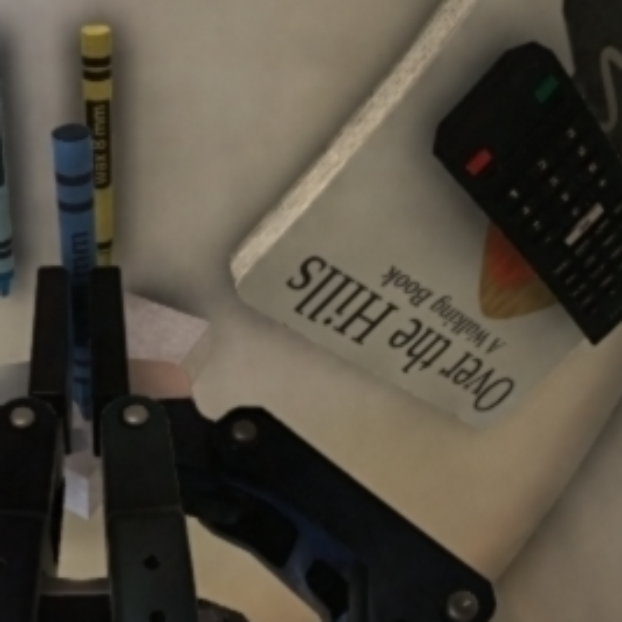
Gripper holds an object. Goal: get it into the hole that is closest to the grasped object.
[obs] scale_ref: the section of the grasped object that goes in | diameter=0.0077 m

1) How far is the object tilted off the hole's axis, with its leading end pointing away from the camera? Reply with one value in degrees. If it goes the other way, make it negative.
0

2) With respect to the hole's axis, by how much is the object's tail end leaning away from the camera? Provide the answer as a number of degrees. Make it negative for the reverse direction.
0

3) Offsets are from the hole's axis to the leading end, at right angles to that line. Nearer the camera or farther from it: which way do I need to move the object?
Nearer the camera.

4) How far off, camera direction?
4 mm too far from the camera.

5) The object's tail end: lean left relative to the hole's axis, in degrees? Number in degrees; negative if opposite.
+1

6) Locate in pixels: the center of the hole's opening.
[74, 440]

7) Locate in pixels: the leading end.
[88, 419]

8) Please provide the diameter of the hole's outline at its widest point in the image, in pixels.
34

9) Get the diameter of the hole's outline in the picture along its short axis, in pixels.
25

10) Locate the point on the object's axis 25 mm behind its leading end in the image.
[84, 354]

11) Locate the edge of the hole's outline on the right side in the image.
[91, 439]

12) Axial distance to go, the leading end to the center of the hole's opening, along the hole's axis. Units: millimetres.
4 mm

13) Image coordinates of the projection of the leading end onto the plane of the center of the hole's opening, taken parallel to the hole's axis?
[88, 427]

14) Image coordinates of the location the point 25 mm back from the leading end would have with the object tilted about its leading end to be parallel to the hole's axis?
[86, 354]

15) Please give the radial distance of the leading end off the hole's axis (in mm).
6
